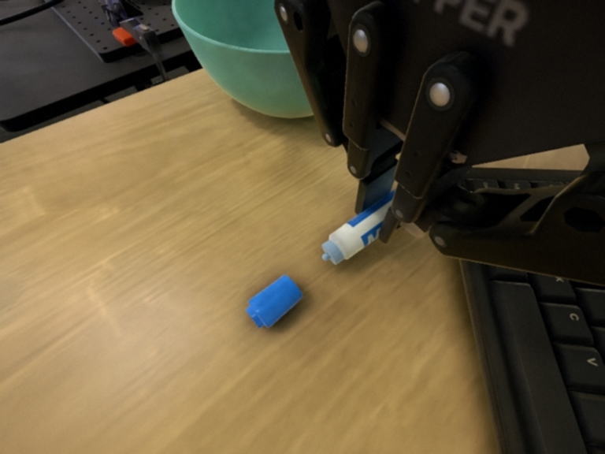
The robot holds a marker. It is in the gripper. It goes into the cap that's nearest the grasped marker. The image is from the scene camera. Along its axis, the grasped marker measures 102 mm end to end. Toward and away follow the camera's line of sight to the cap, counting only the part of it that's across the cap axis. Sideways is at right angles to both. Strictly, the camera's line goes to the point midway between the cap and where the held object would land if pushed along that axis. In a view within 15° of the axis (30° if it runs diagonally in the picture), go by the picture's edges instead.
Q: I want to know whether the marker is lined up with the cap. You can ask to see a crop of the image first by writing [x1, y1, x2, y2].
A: [270, 200, 400, 330]
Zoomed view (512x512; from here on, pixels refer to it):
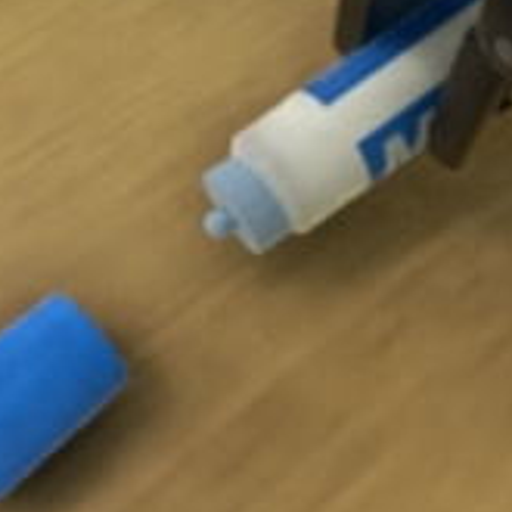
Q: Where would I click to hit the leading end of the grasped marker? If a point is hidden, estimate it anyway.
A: (207, 231)
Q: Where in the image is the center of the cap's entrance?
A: (90, 336)
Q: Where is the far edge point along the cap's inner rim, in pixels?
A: (84, 342)
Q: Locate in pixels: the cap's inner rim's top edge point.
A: (58, 297)
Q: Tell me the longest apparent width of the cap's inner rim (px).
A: 103
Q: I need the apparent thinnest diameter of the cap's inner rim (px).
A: 18
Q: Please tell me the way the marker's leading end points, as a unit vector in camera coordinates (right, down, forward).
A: [-0.82, 0.56, -0.14]
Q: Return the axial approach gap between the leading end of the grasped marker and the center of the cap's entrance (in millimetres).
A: 22
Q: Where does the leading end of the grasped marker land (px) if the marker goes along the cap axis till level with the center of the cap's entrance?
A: (92, 330)
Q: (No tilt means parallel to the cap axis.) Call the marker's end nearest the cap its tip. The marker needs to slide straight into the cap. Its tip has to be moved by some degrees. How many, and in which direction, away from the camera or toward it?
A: 11 degrees, toward the camera.
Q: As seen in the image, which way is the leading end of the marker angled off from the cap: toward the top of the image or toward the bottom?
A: top
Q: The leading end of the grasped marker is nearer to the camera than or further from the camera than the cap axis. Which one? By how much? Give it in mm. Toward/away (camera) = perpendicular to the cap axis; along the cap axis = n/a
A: Hard to tell from this view: somewhere between 10 mm nearer and 0 mm. A closer look or another angle would help.
